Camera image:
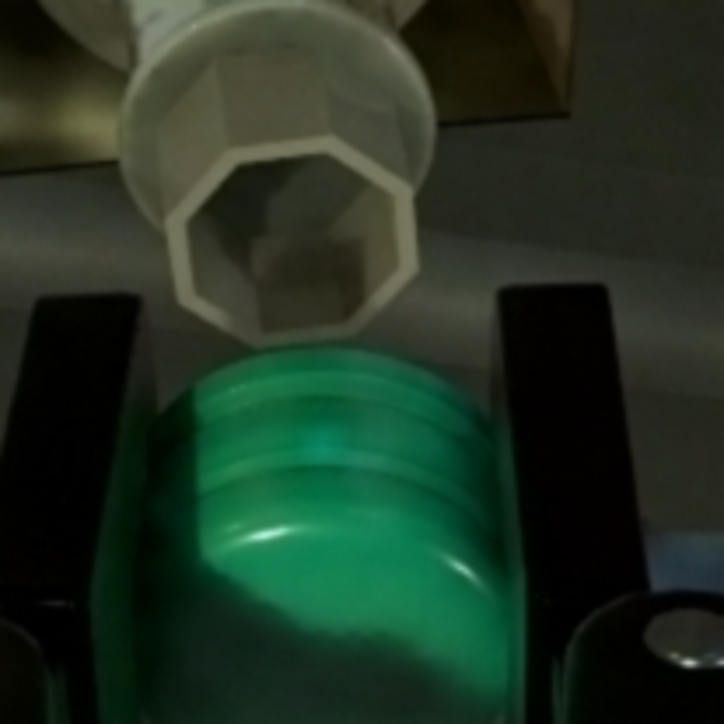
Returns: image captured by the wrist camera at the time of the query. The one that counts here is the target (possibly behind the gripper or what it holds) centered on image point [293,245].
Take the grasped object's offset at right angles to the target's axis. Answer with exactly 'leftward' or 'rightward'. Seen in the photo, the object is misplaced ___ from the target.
leftward
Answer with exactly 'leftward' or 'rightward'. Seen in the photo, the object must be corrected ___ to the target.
rightward
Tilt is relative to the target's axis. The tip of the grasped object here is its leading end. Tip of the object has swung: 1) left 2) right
2
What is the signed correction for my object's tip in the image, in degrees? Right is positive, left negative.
-5.7°
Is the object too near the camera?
Yes
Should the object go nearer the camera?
No
